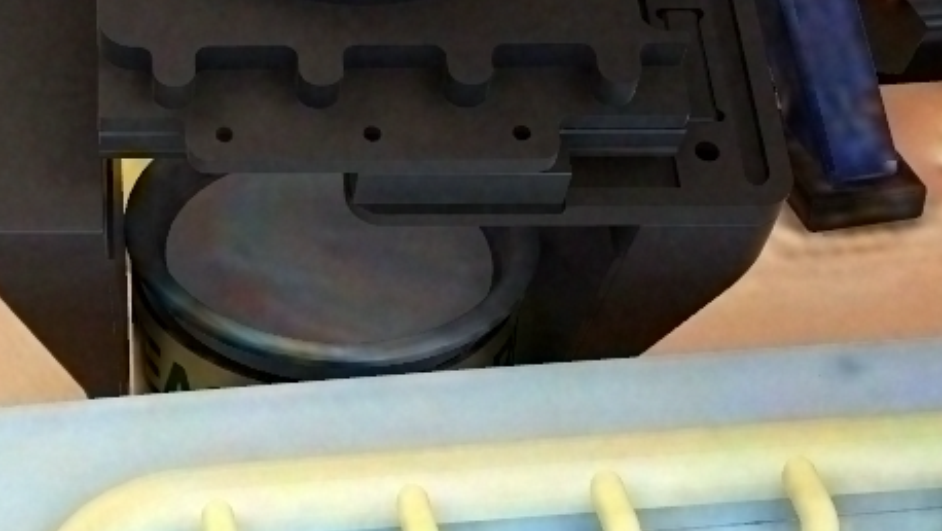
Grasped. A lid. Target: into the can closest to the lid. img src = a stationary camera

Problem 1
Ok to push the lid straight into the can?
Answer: No. Shift the lid 4 mm away from the camera. Then slide it straight in.
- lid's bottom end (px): (327, 263)
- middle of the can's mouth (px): (323, 258)
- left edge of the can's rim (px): (137, 248)
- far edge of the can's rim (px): (328, 147)
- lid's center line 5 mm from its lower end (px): (328, 239)
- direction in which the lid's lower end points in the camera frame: [0.05, 0.81, 0.58]
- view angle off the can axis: 50°
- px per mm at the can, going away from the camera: 3.8
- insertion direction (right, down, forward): [0.07, 0.81, 0.58]
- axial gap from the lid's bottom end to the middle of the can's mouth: 2 mm
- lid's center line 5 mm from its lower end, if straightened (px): (327, 239)
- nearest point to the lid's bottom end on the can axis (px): (324, 246)
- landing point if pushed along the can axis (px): (326, 274)
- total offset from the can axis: 4 mm
